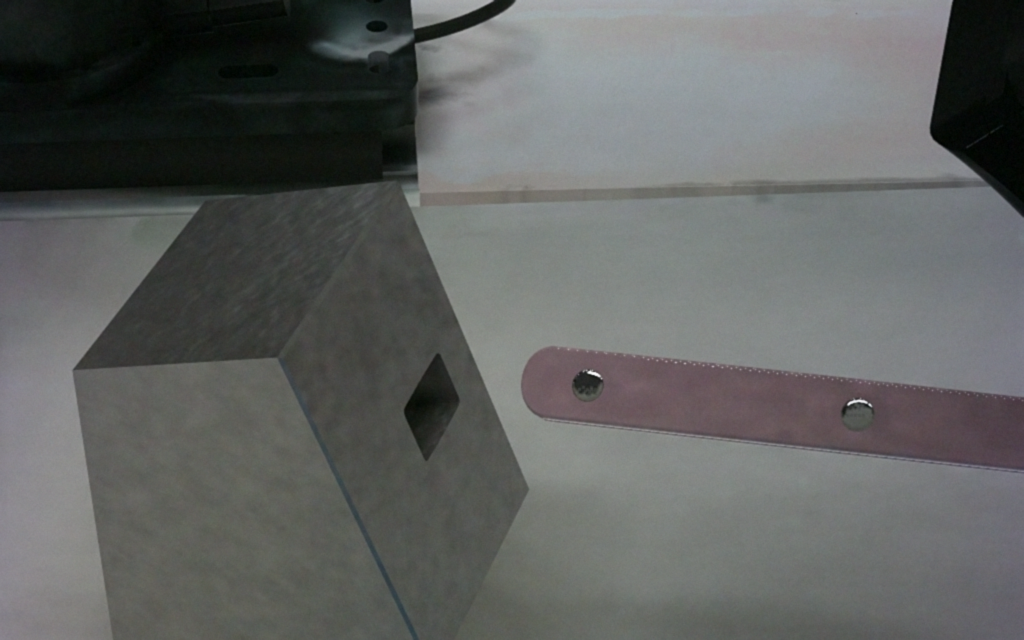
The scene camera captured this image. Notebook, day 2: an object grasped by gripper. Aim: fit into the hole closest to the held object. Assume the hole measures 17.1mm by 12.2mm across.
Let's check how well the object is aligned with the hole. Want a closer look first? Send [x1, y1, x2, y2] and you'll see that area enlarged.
[320, 80, 880, 640]
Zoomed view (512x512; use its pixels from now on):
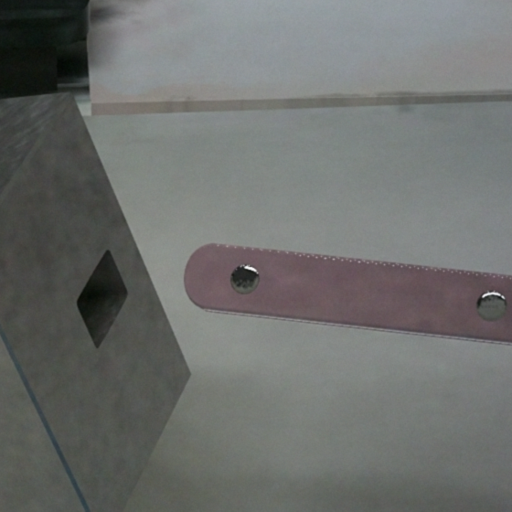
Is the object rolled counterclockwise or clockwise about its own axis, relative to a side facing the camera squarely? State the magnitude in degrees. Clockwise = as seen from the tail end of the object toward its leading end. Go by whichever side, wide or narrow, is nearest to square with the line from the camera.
Clockwise, 7°
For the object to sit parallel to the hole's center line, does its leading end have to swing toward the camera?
No
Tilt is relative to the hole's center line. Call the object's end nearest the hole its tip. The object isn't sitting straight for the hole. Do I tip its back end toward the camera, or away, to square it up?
Toward
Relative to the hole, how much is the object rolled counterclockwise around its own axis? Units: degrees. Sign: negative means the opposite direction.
42
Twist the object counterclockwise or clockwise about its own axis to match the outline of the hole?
Clockwise
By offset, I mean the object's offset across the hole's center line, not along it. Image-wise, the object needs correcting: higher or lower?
Lower
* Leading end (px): [188, 275]
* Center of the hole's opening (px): [102, 298]
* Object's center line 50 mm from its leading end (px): [452, 304]
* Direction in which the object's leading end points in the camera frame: [-0.96, -0.09, 0.28]
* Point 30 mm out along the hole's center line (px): [242, 291]
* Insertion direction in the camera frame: [-0.88, 0.06, 0.46]
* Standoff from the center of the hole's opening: 19 mm
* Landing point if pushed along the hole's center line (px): [101, 280]
